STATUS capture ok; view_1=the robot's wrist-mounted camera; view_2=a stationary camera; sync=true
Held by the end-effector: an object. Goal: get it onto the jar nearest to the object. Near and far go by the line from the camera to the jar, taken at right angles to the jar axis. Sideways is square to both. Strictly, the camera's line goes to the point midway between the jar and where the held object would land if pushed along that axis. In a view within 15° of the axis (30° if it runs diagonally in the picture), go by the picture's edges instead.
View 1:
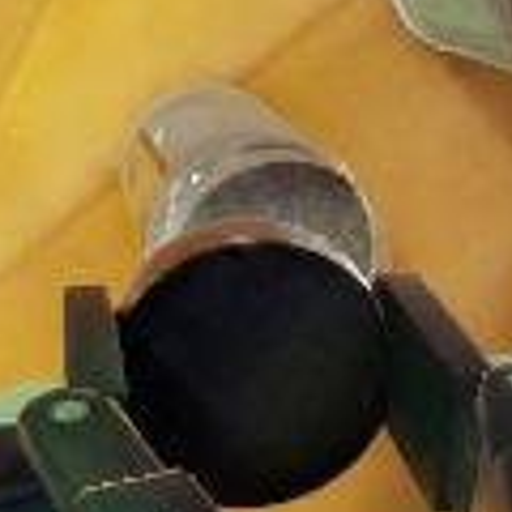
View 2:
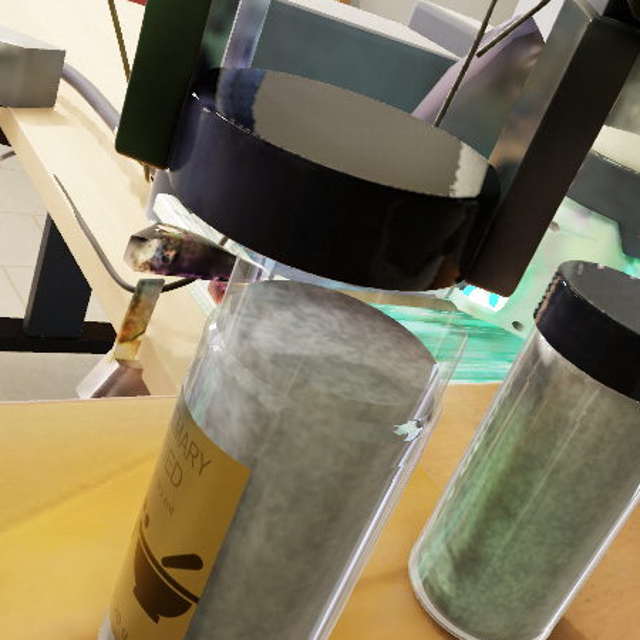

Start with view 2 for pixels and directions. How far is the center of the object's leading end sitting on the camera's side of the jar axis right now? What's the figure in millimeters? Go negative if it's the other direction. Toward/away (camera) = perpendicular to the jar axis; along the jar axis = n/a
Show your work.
View 2: leading end at (326, 213), jar at (338, 337)
View 1: leading end at (244, 350), jar at (273, 259)
Let g be the gap along the axis, d the offset away from view 2's camera, and s the offset to the right in view 2
s ≈ -8.8 mm
In view 2 it looks 15.6 mm out along the axis: 0.9 g + 0.43 d + 0.02 s = 15.6
In view 1 it looks 9.0 mm out along the axis: 0.36 g - 0.72 d + 0.59 s = 9.0
Solving: g = 21.8 mm, d = -8.8 mm
Final answer: 8.8

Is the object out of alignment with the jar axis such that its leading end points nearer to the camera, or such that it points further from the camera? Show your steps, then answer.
If it were straight, the object would be seen about 72° from end-on
It's seen about 70° from end-on
Its rear end leans 72 - 70 = 2° nearer to the camera, so its leading end points further from the camera
Final answer: Further

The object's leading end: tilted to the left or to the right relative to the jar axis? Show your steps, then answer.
Leading end at (326, 213)
10 mm back along its center line: (346, 147)
If it were straight, that would be at (351, 148)
The difference has a component of 4.2 px to the left
At about 7.32 px/mm, that's 4.2 / 7.32 = 0.6 mm
Its rear end leans asin(0.6 / 10) = 3° that way, so its leading end points to the right
Final answer: Right
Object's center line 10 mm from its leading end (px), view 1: (252, 376)
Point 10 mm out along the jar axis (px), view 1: (286, 276)
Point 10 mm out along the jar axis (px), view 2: (360, 285)
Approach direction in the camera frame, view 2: [-0.38, 0.82, 0.43]
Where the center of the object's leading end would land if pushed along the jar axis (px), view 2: (277, 339)
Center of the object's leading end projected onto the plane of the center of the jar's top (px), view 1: (221, 305)
